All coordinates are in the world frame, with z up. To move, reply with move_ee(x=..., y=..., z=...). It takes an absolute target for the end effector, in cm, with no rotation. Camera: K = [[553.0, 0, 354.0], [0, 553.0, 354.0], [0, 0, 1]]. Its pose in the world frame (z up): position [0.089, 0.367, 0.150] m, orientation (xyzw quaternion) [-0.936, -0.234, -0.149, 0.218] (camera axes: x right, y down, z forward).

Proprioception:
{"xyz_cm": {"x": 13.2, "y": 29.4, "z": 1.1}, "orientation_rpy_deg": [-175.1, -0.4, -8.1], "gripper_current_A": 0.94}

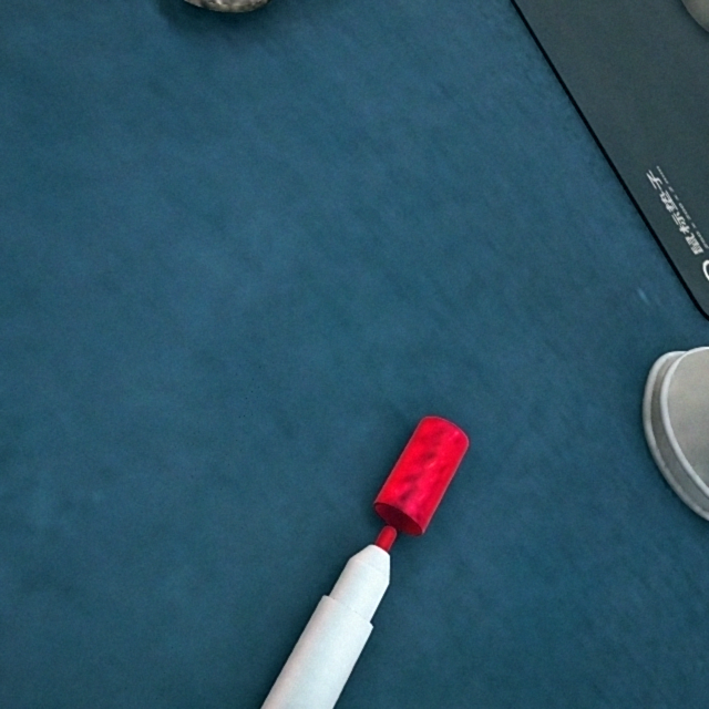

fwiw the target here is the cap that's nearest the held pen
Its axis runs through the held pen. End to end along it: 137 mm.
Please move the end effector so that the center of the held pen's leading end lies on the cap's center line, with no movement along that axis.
move_ee(x=13.2, y=29.4, z=1.1)
